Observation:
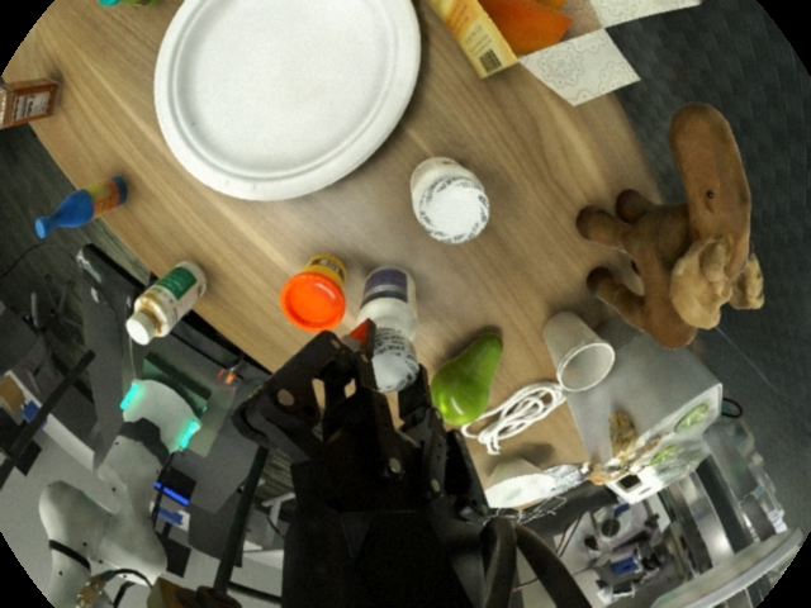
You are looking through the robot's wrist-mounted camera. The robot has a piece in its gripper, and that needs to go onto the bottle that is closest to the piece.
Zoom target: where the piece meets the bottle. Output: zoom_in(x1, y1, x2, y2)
zoom_in(310, 260, 440, 390)
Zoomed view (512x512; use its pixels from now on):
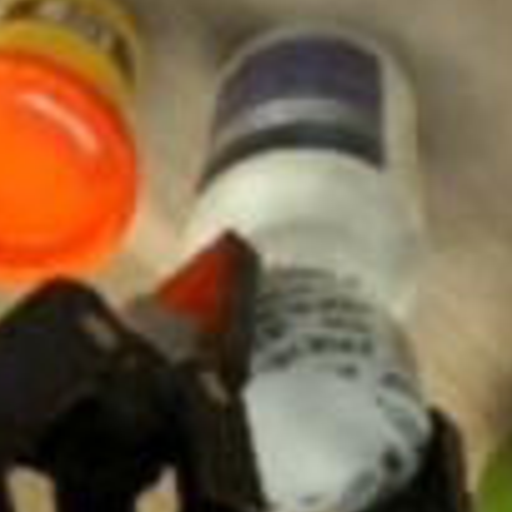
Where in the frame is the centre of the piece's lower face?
[299, 366]
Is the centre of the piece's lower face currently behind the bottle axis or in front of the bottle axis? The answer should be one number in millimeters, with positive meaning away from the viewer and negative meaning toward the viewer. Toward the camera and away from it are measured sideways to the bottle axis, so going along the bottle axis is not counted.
-5
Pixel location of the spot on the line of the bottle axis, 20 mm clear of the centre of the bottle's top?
[296, 409]
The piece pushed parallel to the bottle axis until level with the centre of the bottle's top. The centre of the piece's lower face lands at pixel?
[302, 311]
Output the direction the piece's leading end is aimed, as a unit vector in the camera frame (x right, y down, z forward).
[-0.02, -0.51, 0.86]
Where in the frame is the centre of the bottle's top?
[300, 333]
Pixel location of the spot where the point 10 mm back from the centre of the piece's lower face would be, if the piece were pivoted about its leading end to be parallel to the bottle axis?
[297, 407]
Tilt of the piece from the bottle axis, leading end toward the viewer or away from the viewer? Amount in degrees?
1 deg away
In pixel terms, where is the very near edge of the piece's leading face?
[305, 272]
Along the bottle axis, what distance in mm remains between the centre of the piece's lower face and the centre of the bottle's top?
15 mm
